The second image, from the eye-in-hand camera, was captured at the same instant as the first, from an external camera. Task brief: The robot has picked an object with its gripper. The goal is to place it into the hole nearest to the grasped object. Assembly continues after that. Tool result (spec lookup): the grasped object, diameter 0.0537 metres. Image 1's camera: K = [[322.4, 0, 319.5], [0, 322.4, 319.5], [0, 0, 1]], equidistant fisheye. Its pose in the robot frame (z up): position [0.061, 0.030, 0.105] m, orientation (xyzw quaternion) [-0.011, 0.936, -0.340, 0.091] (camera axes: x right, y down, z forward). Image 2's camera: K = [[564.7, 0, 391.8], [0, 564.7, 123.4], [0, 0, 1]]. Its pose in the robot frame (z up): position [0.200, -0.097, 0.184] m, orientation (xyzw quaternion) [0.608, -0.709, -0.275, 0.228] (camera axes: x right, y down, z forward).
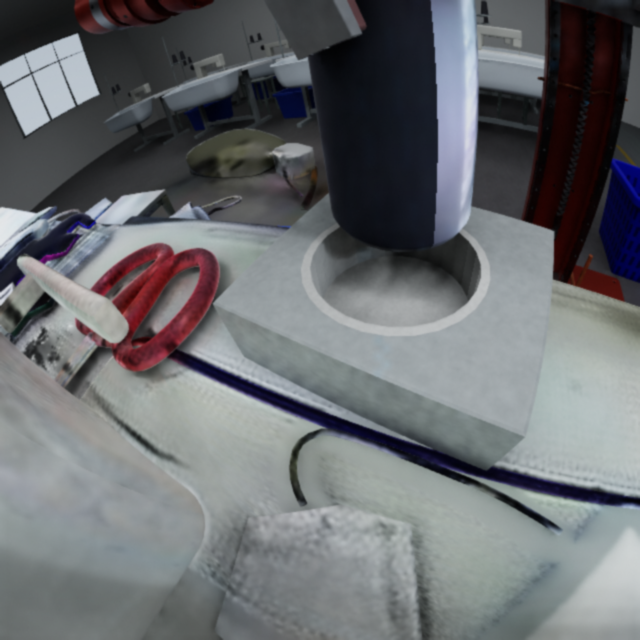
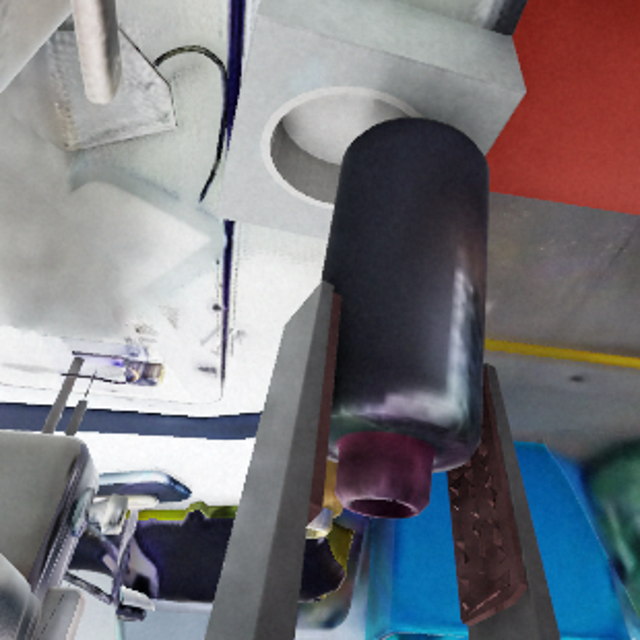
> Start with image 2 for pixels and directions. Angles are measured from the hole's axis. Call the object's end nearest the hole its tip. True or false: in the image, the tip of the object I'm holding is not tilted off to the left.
True
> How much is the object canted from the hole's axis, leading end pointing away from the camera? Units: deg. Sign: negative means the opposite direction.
-1
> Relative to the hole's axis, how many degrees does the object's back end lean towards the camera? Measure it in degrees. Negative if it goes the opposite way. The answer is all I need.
-1
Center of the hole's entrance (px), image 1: x=395, y=258
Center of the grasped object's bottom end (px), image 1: x=400, y=208
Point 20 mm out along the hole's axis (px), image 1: x=394, y=208
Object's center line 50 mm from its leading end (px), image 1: x=394, y=83
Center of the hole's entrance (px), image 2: x=349, y=155
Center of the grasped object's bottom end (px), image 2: x=415, y=167
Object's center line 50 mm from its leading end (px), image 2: x=404, y=287
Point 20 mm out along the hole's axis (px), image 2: x=345, y=196
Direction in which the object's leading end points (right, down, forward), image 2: [0.10, -0.67, 0.74]
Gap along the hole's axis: 0.0053 m
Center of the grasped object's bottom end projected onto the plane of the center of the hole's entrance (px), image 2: x=415, y=157
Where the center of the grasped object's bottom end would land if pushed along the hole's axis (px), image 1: x=401, y=220
